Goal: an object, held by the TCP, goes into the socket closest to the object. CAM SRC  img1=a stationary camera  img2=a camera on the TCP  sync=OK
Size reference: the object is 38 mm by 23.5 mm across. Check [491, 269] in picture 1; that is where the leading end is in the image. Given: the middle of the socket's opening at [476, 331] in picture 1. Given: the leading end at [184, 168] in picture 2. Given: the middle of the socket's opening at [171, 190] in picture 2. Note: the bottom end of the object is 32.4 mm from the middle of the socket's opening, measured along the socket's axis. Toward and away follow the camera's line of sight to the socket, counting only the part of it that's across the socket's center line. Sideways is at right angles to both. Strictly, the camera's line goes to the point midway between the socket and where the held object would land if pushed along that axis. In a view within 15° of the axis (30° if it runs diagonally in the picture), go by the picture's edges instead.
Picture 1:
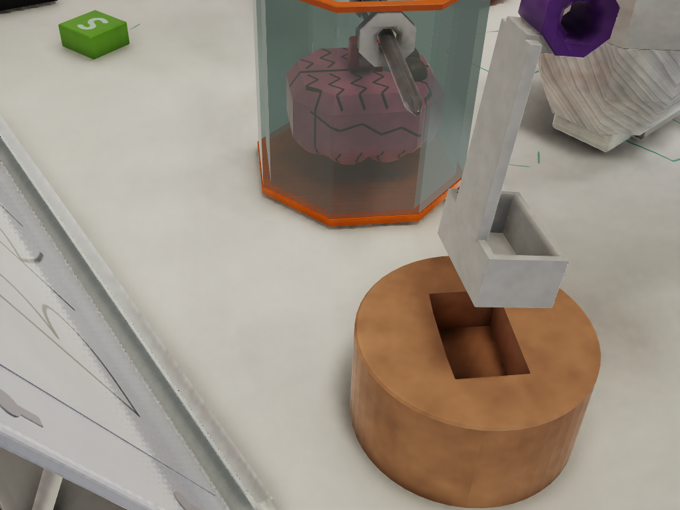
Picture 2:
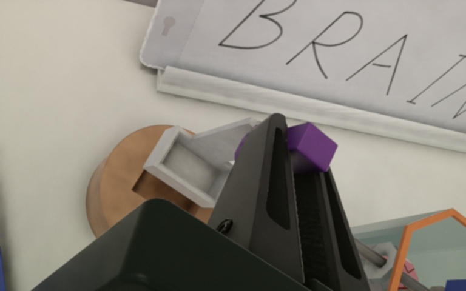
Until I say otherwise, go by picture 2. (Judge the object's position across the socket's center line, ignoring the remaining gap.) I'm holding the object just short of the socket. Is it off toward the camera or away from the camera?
It's off toward the camera.
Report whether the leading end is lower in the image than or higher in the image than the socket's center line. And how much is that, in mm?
6.5 mm higher
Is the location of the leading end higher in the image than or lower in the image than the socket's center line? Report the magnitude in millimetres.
6.5 mm higher
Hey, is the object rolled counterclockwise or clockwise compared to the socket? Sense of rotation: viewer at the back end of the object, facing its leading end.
Counterclockwise
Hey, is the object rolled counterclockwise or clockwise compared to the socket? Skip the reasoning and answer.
Counterclockwise
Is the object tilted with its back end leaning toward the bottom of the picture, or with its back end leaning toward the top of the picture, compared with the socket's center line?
Down
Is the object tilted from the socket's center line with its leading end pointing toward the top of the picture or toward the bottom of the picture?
Up
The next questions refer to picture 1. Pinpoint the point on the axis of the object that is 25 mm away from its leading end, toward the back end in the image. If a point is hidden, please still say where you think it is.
[513, 194]
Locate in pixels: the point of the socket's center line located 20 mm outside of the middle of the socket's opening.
[485, 285]
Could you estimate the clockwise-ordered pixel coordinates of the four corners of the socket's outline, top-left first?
[427, 293], [496, 289], [530, 373], [453, 379]
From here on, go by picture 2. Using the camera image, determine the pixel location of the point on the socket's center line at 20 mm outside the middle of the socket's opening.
[184, 183]
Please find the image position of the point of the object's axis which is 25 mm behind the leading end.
[205, 165]
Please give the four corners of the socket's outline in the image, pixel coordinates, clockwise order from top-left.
[153, 154], [207, 191], [189, 227], [131, 189]
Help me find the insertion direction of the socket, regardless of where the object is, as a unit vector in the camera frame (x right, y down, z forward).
[-0.46, 0.27, 0.84]
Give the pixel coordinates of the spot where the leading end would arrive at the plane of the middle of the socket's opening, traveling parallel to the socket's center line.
[163, 182]
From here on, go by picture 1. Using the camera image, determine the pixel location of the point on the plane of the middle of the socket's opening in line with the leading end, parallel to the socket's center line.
[476, 346]
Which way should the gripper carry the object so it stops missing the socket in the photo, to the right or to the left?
It should carry it to the left.
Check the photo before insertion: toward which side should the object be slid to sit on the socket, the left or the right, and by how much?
The left, 0.9 mm
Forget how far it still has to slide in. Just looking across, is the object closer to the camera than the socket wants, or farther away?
closer
